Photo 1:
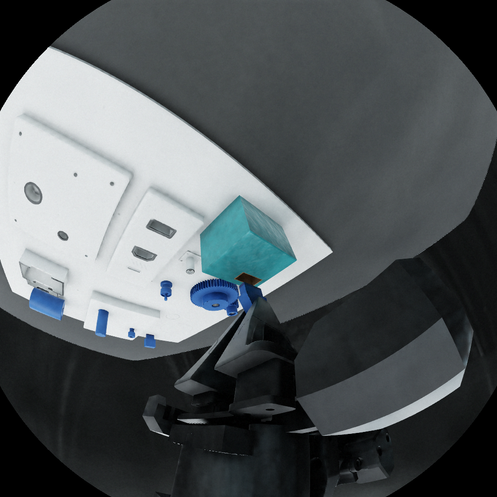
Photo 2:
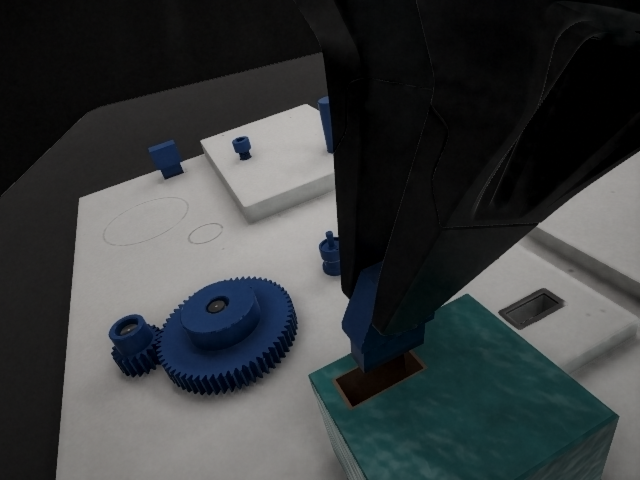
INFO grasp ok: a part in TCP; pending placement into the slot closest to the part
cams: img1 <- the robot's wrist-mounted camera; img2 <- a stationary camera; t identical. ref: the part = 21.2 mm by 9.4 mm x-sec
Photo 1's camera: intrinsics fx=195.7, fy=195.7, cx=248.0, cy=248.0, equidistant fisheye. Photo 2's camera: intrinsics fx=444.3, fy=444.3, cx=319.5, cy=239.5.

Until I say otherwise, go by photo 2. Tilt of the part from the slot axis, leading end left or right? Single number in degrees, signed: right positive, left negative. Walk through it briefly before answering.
Leading end at (387, 349)
10 mm back along its center line: (388, 323)
If it were straight, that would be at (383, 322)
The difference has a component of 4.8 px right
At about 4.05 px/mm, that's 4.8 / 4.05 = 1.2 mm
Its rear end leans asin(1.2 / 10) = 7° that way, so its leading end points left
So: -7
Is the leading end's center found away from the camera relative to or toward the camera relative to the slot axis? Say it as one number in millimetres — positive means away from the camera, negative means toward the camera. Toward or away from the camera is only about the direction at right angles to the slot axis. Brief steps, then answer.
Photo 2: leading end at (387, 349), slot at (379, 373)
Photo 1: leading end at (250, 287), slot at (248, 279)
Let g be the gap along the axis, d the offset away from photo 2's camera, and s the offset to the right in photo 2
s ≈ 3.5 mm
In photo 2 it looks 5.6 mm out along the axis: 0.62 g + 0.79 d - 0.02 s = 5.6
In photo 1 it looks -0.4 mm across the axis (right is positive): -0.97 d - 0.24 s = -0.4
Solving: g = 9.7 mm, d = -0.5 mm
So: -0.5
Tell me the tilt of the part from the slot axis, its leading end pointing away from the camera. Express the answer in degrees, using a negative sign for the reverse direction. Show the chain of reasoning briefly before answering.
Leading end at (387, 349)
10 mm back along its center line: (388, 323)
If it were straight, that would be at (383, 322)
The difference has a component of 0.9 px toward the camera
At about 2.96 px/mm, that's 0.9 / 2.96 = 0.3 mm
Its rear end leans asin(0.3 / 10) = 2° that way, so its leading end points away from the camera
So: 2
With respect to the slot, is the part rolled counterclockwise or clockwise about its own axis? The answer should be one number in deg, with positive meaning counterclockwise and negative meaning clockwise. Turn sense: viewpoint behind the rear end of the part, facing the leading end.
3
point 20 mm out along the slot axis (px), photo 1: (253, 300)
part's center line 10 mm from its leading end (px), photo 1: (252, 297)
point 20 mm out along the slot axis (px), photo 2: (368, 322)
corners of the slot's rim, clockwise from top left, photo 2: (335, 379), (402, 344), (423, 368), (352, 407)
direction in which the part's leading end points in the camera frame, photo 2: [0.08, 0.80, 0.59]
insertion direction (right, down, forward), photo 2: [0.20, 0.80, 0.56]
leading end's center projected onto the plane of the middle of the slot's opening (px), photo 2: (391, 373)
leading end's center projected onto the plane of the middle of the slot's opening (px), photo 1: (247, 277)
